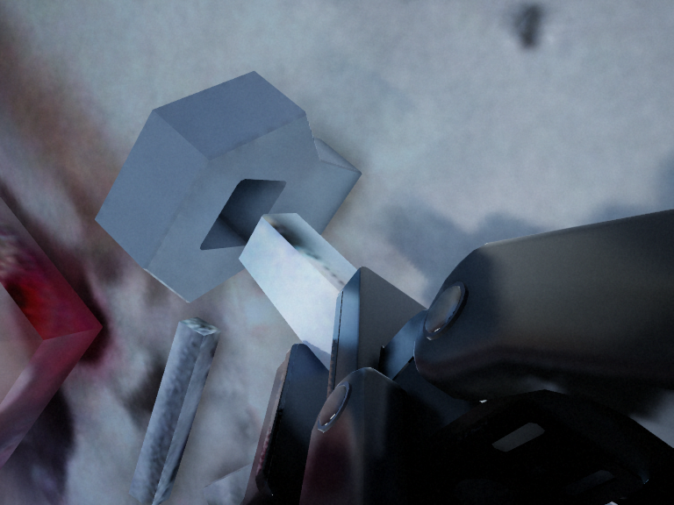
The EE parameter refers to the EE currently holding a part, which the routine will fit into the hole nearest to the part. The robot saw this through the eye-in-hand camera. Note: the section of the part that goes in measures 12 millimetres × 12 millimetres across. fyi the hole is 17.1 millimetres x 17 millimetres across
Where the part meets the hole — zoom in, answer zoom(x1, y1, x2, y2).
zoom(140, 110, 410, 380)
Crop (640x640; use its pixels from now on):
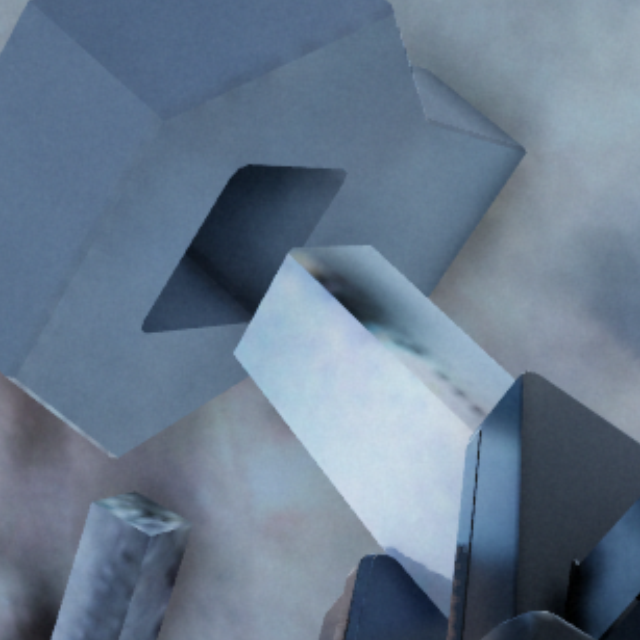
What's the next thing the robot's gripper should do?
Tilt the part's tail end 5.0 deg up in the image and 3.4 deg farther from the camera, pivoting on its leading end. Twist it 4.4 deg clockwise, as seen from its tail end. Then slide it straight in.
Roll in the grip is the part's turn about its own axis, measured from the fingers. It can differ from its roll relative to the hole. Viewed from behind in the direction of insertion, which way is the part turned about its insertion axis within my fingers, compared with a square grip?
Anticlockwise
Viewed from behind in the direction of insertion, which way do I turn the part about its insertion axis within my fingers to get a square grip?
Clockwise
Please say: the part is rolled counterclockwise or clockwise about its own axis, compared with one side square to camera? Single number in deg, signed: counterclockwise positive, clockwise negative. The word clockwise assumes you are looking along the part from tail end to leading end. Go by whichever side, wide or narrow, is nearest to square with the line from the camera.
+30.2
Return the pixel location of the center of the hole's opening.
(247, 249)
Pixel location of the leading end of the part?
(301, 294)
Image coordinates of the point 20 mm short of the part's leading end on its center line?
(455, 464)
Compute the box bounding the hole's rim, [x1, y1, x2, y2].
[135, 163, 352, 334]
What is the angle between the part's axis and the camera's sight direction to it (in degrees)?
63.1 deg
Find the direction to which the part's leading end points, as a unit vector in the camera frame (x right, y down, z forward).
[-0.64, -0.67, 0.37]
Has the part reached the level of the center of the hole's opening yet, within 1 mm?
No
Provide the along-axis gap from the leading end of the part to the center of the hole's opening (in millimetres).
6.5 mm
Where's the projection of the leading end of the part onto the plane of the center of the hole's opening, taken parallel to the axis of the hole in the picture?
(248, 247)
